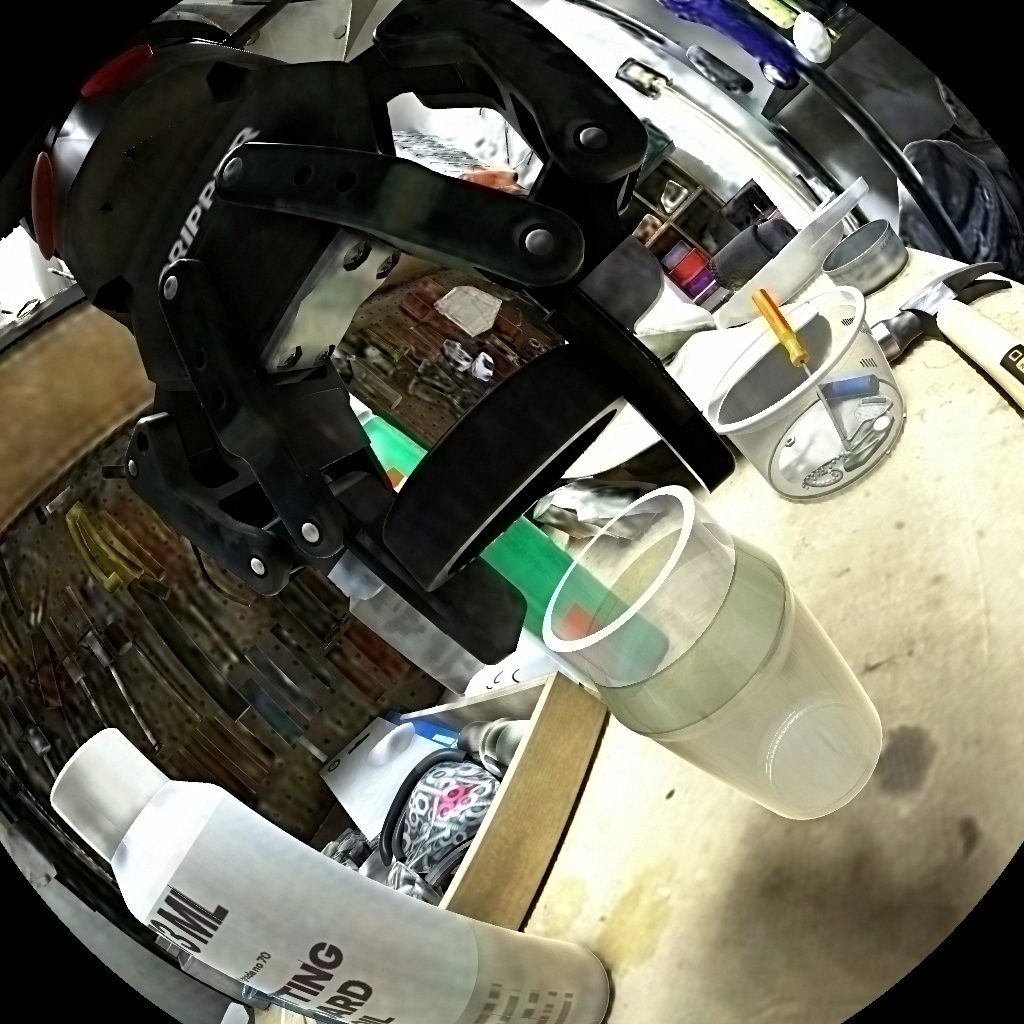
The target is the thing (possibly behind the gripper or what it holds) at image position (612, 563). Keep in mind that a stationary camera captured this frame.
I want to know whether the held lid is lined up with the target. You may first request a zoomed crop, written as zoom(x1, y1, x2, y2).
zoom(320, 300, 780, 760)
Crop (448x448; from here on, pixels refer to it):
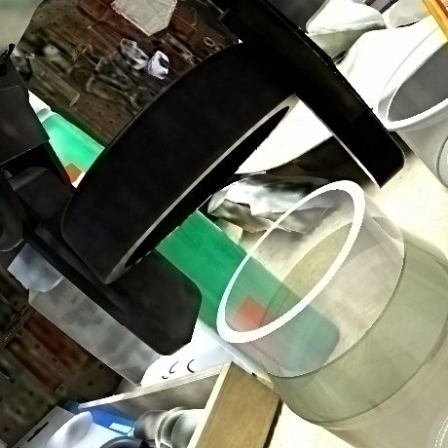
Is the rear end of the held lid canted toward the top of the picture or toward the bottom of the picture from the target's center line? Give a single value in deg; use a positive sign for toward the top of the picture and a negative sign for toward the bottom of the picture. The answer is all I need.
5
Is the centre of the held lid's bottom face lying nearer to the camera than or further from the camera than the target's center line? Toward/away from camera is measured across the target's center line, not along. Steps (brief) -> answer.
Leading end at [208, 188], target at [285, 257]
Gap along the axis ≈ 20.9 mm
Pushed straight on, it lands at [289, 260]
Its miss has a component of 5.7 px nearer to the camera
Scale that way ≈ 1.97 px/mm
Offset = 5.7 / 1.97 = 2.9 mm
=> Nearer
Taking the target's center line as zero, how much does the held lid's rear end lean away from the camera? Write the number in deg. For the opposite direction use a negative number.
12
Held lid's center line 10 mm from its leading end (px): [170, 149]
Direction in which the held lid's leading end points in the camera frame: [0.69, 0.72, -0.08]
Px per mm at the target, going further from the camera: 1.9
